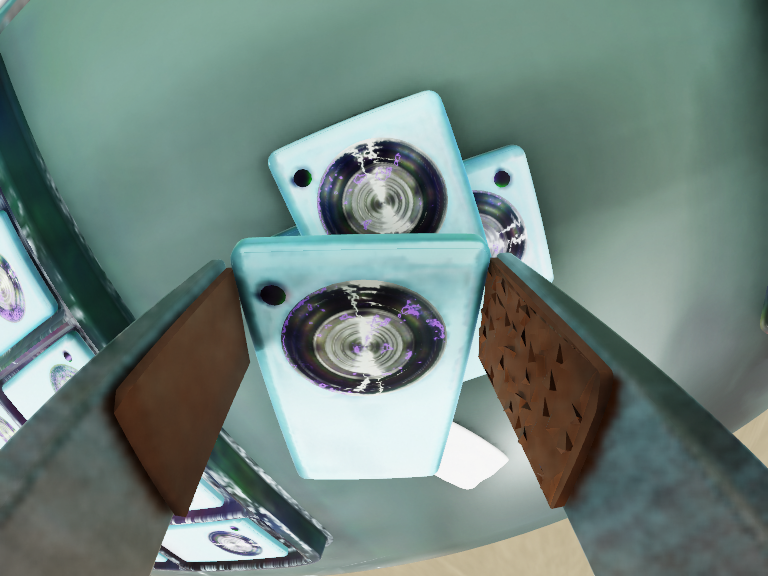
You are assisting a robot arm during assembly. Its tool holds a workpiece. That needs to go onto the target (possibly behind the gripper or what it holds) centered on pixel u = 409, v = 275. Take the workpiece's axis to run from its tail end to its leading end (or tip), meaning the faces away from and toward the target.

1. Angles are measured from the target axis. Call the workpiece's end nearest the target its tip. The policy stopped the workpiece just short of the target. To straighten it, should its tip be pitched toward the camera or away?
Its tip should be pitched away from the camera.

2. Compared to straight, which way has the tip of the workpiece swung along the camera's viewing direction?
Toward the camera

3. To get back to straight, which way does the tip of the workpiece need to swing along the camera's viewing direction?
Away from the camera

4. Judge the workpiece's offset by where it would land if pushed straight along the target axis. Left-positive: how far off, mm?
16.3 mm

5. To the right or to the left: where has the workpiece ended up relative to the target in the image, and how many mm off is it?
To the left, 16.3 mm

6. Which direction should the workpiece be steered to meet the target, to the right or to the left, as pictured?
It should be steered to the right.

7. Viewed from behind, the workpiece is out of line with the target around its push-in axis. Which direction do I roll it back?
Counterclockwise

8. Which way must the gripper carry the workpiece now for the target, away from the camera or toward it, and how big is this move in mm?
Toward the camera, 23.5 mm.

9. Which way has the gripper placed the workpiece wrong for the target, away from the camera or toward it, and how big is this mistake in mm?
Away from the camera, 23.5 mm.
